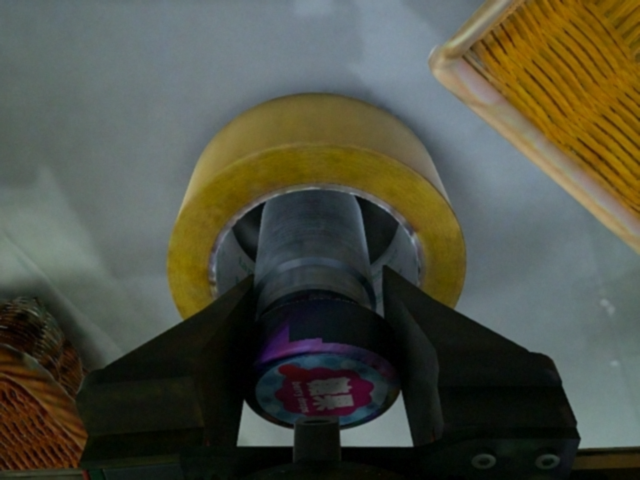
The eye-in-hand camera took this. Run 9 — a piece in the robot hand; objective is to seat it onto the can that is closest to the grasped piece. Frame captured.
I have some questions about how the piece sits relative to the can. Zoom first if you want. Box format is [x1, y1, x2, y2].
[200, 260, 420, 480]
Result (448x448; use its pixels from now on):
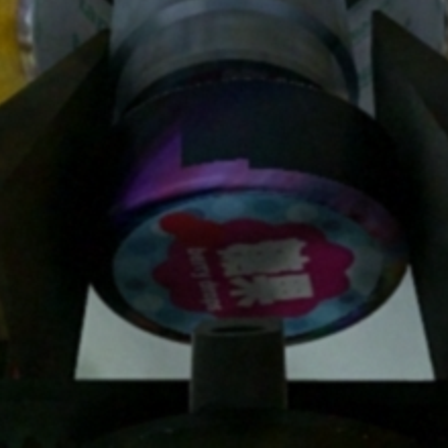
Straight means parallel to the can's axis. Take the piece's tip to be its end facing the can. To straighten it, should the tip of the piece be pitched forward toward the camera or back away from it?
The tip should be pitched back away from the camera.
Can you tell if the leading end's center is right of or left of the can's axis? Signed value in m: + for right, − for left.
0.0019
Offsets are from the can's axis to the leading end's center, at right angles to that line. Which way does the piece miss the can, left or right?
right
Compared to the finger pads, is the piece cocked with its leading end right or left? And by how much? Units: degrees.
0°
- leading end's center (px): (245, 178)
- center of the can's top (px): (232, 155)
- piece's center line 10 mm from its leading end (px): (246, 231)
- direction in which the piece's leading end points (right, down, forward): [-0.02, -0.69, 0.73]
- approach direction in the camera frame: [-0.02, -0.54, 0.84]
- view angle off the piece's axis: 54°
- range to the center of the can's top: 19.6 cm
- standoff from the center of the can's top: 0.0054 m
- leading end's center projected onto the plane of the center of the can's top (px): (244, 155)
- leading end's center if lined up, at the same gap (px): (233, 178)
